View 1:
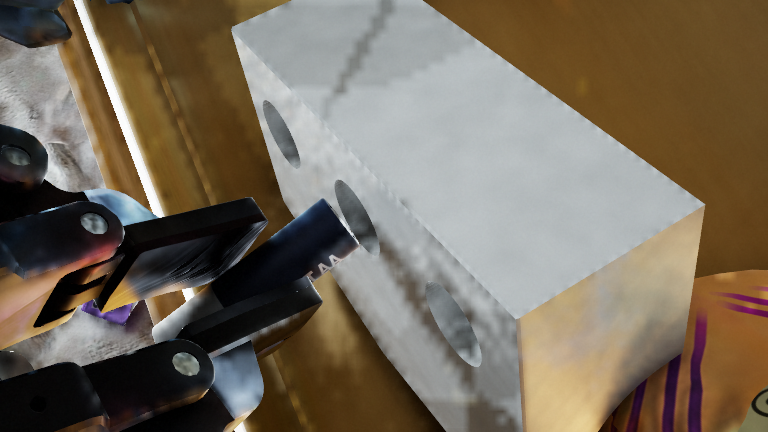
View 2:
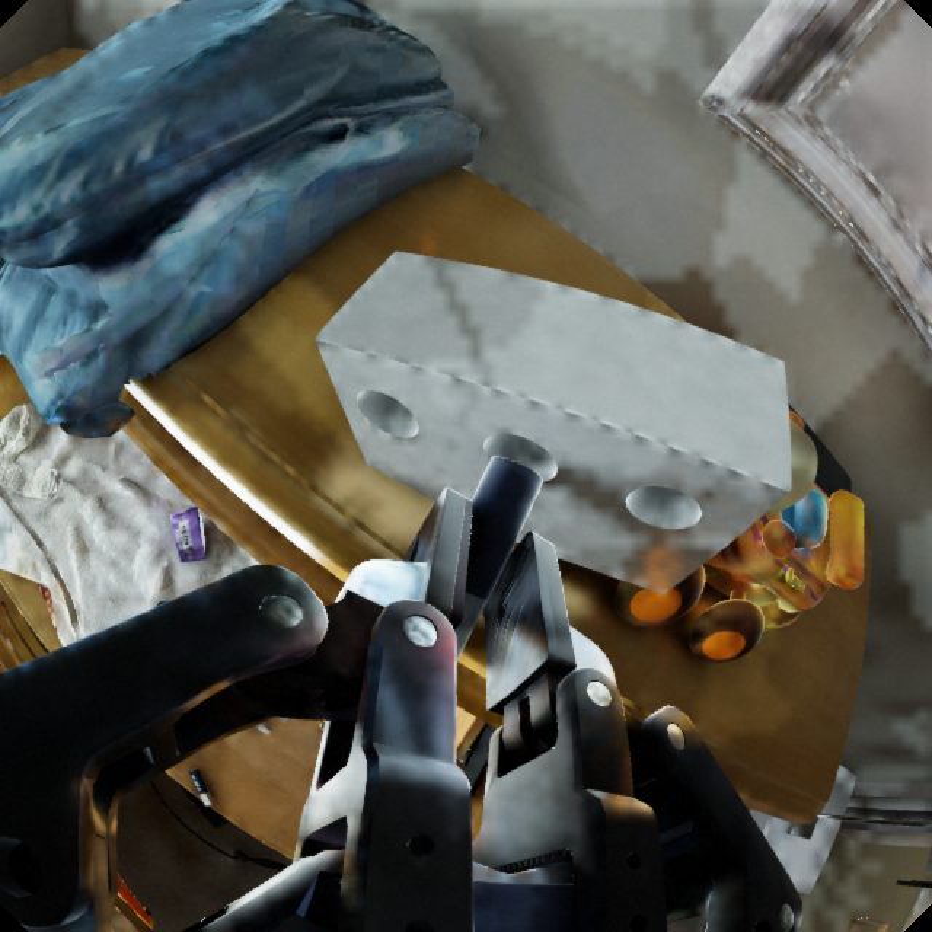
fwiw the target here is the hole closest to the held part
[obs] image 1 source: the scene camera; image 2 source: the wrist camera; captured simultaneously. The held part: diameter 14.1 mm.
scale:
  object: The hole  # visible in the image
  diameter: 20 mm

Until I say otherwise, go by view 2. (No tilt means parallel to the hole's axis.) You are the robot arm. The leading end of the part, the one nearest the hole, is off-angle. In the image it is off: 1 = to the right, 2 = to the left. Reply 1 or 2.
1
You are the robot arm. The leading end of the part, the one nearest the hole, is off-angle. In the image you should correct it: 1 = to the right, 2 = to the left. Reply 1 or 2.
2
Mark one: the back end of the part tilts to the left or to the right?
left
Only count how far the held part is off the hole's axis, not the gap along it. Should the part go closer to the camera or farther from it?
Farther
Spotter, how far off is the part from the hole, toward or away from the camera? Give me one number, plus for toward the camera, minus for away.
+2.3 mm
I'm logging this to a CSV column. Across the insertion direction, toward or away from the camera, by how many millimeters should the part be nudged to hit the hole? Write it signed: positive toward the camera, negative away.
-2.3
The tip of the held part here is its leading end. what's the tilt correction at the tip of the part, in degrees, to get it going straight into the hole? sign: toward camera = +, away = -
-19°
